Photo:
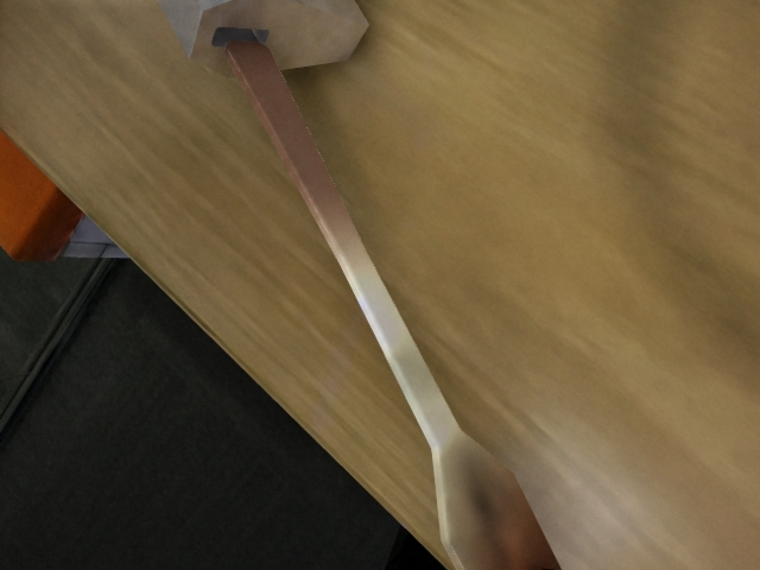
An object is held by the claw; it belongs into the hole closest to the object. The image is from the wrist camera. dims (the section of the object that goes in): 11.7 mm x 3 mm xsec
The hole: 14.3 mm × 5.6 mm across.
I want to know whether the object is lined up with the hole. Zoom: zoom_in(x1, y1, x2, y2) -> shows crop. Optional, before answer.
zoom_in(130, 0, 310, 180)
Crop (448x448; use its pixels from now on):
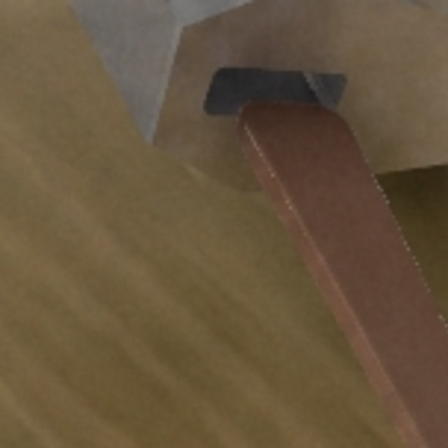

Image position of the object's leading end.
[283, 109]

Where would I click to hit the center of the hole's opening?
[277, 94]

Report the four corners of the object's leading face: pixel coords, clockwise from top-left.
[235, 93], [337, 101], [327, 124], [227, 118]

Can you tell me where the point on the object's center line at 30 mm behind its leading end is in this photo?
[416, 369]

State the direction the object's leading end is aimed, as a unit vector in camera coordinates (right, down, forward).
[-0.46, -0.88, 0.12]

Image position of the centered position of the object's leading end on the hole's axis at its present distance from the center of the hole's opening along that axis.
[279, 98]

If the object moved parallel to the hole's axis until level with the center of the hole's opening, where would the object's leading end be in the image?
[280, 105]

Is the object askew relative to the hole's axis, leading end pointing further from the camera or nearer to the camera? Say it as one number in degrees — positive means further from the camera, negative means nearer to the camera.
2

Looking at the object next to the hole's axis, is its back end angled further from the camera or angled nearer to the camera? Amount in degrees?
Nearer, 2 deg

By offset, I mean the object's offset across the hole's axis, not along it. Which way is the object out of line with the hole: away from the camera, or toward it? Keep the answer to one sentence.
It is out of line away from the camera.

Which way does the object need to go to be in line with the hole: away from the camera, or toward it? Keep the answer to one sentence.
It needs to go toward the camera.

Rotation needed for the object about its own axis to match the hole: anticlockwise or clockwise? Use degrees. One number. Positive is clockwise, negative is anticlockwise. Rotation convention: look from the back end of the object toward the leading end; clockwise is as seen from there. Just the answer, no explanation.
1
